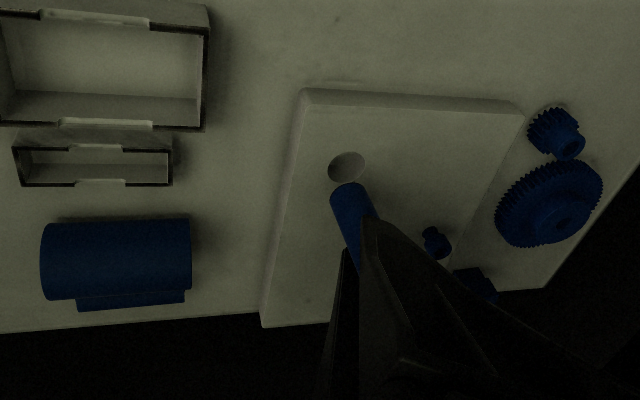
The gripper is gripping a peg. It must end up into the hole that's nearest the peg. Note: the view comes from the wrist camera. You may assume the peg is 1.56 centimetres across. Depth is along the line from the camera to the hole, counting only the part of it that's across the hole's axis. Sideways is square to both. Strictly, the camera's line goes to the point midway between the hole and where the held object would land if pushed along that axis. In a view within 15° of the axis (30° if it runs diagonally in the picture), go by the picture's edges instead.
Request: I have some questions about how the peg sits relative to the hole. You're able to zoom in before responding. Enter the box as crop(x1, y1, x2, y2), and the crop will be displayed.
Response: crop(290, 130, 400, 240)
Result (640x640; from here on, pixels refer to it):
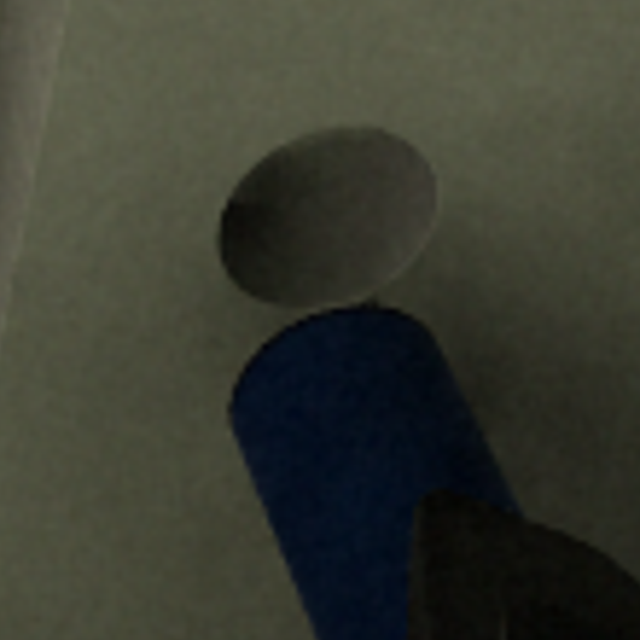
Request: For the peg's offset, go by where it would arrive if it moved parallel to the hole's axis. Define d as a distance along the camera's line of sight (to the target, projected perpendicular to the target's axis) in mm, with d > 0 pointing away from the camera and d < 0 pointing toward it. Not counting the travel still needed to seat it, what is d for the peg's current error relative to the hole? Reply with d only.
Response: -5
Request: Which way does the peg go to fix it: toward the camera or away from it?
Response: Away from the camera, 5 mm.
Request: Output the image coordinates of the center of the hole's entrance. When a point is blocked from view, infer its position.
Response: (329, 221)
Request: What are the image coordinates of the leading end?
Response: (334, 387)
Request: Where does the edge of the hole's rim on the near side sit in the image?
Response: (294, 142)
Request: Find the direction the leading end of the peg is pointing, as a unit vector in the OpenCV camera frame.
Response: [-0.25, -0.65, 0.72]
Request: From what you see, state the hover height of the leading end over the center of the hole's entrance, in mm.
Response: 21 mm
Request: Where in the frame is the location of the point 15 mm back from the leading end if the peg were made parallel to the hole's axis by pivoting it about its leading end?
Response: (398, 536)
